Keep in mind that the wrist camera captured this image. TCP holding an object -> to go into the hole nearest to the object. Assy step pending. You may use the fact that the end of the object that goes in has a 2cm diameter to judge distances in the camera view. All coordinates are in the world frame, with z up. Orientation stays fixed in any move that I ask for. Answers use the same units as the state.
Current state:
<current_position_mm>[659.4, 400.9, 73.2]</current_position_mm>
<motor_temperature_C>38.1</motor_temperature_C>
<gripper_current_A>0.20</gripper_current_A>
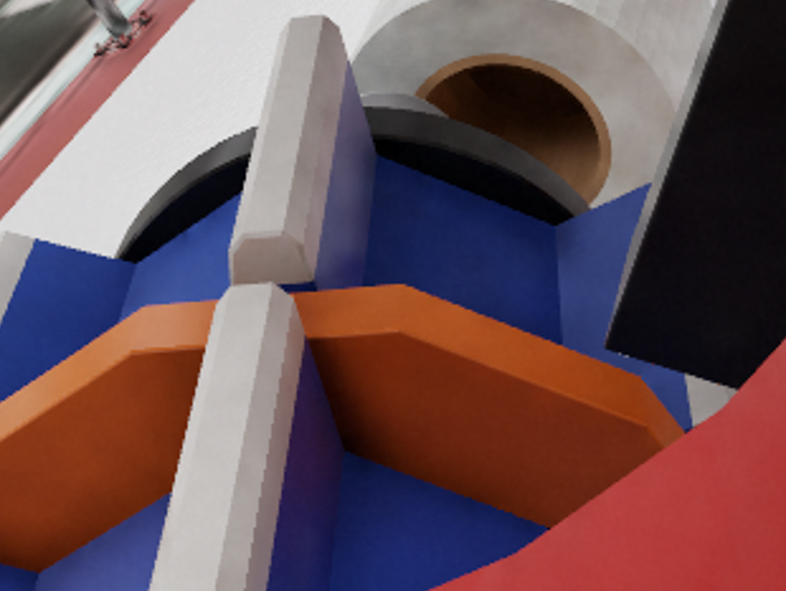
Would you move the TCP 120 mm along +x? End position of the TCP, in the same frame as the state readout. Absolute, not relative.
[779.4, 400.9, 73.2]
